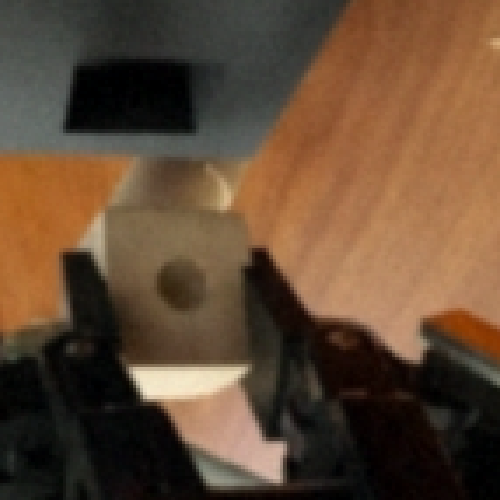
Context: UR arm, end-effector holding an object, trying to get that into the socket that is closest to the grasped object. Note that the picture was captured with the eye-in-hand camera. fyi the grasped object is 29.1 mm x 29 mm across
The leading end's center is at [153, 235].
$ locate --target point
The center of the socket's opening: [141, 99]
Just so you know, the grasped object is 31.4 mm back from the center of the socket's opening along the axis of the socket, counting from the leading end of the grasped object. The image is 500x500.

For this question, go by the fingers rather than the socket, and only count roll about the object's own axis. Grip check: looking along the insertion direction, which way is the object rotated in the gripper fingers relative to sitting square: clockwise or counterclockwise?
Clockwise
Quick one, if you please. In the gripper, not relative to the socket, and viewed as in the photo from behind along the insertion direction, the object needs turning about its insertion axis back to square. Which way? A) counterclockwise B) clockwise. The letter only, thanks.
A
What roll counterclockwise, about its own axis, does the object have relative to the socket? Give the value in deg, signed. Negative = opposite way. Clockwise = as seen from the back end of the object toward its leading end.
-6
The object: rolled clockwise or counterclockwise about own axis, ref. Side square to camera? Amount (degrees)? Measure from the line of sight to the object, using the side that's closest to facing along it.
clockwise, 19 deg
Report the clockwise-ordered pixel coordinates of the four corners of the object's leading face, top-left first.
[101, 203], [247, 211], [196, 263], [68, 257]
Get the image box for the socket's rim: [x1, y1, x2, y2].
[62, 57, 229, 136]
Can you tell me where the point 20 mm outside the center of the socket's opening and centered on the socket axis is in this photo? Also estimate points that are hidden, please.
[148, 183]
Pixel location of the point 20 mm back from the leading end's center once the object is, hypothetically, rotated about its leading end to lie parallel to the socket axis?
[159, 332]
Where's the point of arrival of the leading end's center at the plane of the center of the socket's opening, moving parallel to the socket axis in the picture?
[142, 100]
